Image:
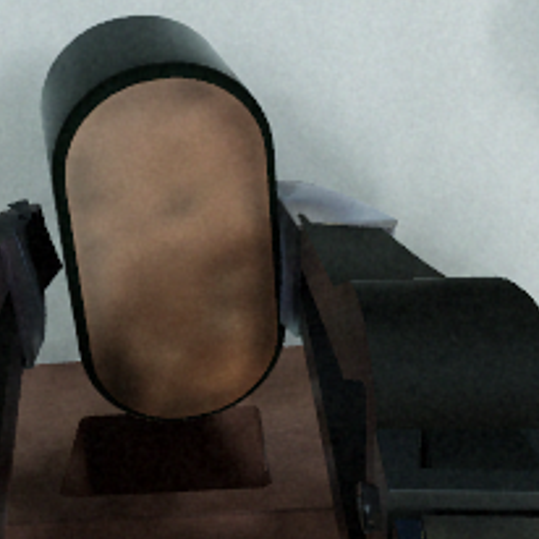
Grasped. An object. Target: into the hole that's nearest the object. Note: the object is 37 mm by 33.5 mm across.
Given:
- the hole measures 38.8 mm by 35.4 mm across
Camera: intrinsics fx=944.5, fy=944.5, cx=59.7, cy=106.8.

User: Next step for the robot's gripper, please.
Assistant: Swing the object's tail end 15.7° away from the camera, pivoting on its leading end. Twist it 10.7° clockwise, as seen from its tail end. Move the object 4 mm left. Then push it straight in.
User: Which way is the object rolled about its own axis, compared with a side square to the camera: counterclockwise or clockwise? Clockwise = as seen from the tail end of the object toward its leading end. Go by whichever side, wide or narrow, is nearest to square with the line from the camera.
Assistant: counterclockwise
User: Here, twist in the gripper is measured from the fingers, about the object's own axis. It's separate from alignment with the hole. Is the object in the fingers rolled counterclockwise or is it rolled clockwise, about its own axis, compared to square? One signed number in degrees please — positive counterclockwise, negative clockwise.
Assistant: 10.6
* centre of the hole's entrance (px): (166, 448)
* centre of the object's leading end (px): (175, 369)
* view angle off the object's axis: 53.3°
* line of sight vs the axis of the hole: 64.8°
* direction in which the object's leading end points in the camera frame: [0.14, 0.93, 0.35]
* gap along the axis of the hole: 16 mm
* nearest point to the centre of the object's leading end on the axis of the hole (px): (157, 370)
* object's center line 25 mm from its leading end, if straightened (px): (161, 245)
